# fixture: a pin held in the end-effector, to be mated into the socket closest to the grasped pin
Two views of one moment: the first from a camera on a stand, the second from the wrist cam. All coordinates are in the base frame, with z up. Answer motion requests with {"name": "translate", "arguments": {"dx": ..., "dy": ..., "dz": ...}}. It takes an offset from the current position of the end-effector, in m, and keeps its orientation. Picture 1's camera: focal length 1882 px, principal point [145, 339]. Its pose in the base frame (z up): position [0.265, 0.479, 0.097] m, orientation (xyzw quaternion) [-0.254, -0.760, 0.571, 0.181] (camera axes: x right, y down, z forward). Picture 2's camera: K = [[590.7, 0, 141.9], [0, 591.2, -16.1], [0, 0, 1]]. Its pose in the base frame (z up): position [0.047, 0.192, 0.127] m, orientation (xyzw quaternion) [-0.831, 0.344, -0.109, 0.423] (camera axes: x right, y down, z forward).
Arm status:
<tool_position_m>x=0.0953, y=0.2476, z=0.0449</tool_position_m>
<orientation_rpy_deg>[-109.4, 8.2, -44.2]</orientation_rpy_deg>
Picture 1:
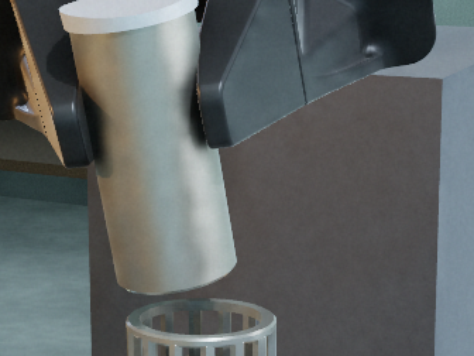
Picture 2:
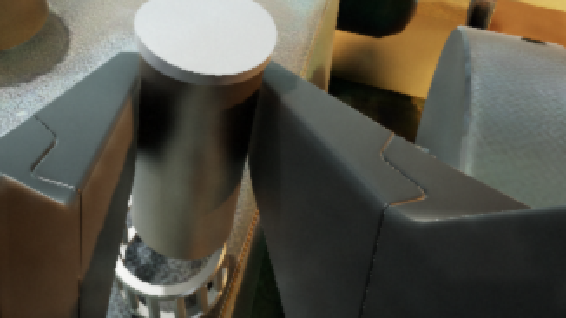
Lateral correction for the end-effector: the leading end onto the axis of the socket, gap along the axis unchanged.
{"name": "translate", "arguments": {"dx": -0.0028, "dy": 0.0027, "dz": 0.0000}}
